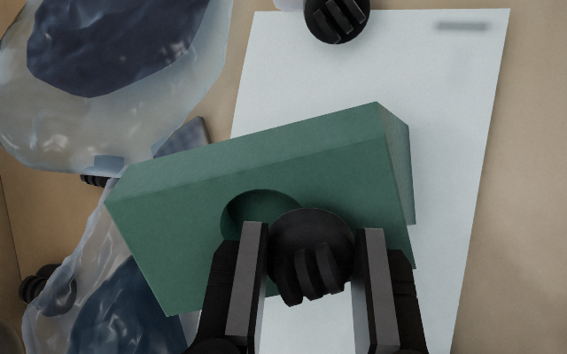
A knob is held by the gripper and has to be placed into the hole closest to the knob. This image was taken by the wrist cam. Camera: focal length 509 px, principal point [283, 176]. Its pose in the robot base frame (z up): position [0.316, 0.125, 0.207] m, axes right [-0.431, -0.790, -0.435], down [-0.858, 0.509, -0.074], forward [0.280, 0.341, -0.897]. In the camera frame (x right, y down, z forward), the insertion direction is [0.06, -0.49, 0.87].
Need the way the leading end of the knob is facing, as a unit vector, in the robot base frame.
[0.65, 0.01, -0.76]
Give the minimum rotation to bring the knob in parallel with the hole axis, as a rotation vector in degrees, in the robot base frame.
[0, 1, 0]
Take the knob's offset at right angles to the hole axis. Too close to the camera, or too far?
Too far.
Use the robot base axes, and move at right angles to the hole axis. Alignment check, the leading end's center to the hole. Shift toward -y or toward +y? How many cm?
+y, 0.94 cm
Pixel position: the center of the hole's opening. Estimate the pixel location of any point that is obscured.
[264, 227]
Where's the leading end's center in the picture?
[309, 243]
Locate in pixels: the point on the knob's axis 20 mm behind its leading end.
[309, 289]
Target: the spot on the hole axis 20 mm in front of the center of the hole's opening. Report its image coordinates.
[258, 270]
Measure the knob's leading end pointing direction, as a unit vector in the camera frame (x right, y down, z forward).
[0.05, -0.50, 0.87]
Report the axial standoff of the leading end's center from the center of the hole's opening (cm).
0.41 cm
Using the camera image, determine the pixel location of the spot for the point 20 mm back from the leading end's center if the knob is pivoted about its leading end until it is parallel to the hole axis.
[308, 289]
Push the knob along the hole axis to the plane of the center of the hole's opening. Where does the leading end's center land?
[309, 236]
